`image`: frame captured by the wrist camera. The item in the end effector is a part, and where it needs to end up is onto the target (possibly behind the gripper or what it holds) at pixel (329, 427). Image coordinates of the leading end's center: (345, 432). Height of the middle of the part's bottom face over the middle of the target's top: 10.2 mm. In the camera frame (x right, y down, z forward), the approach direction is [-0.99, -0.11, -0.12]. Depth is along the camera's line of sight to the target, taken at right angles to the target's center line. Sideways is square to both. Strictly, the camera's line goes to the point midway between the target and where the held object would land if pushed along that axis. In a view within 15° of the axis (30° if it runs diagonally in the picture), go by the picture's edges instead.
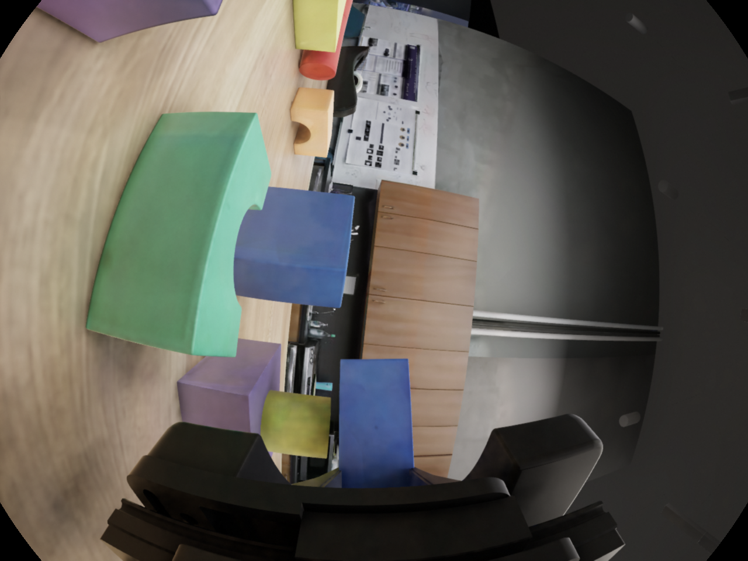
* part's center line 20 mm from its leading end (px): (378, 432)
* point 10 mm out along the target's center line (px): (345, 429)
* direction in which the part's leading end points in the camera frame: [-1.00, 0.01, -0.01]
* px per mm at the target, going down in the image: 1.6
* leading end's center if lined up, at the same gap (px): (345, 429)
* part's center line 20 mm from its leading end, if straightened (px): (377, 434)
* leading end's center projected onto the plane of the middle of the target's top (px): (328, 431)
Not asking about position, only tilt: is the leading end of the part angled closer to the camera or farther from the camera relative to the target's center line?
farther
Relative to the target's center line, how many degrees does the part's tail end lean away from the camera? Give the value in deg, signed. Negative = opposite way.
-9.1
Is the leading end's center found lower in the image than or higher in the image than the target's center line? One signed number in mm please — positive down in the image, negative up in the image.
2.1
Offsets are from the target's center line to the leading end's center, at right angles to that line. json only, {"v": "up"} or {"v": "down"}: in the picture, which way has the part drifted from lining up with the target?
{"v": "down"}
